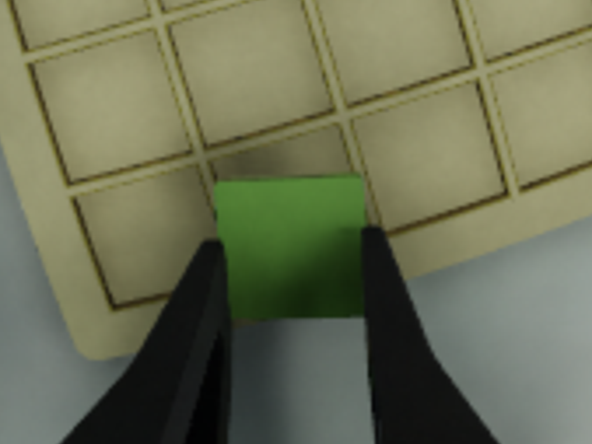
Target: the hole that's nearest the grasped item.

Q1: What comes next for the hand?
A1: Swing the grasped item's tail end 10° right and 5° farther from the camera, pivoting on its leading end. Twist it 12° counterclockwise, as seen from its tail end. Shift the grasped item 0.6 mm right and 0.5 mm farther from the camera. Then guide it straight in.
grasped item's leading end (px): (295, 244)
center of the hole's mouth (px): (292, 202)
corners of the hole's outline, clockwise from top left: (209, 161), (338, 124), (373, 240), (247, 277)
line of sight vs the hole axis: 17°
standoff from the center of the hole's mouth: 26.9 mm
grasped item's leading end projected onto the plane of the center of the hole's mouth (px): (289, 200)
